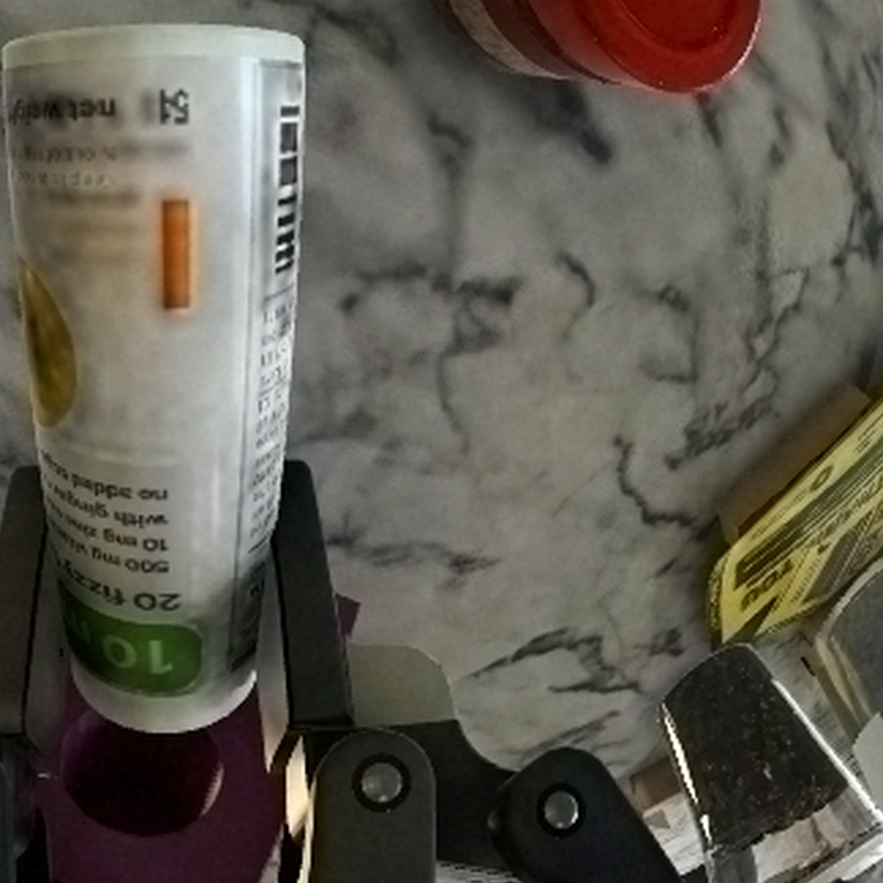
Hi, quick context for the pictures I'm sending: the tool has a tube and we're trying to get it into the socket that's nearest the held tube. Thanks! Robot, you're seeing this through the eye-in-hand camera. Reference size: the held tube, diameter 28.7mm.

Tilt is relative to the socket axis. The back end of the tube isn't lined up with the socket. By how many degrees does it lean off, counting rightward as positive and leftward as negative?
-9.6°

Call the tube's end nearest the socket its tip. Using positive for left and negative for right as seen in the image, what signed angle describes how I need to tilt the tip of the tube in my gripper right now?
9.6°
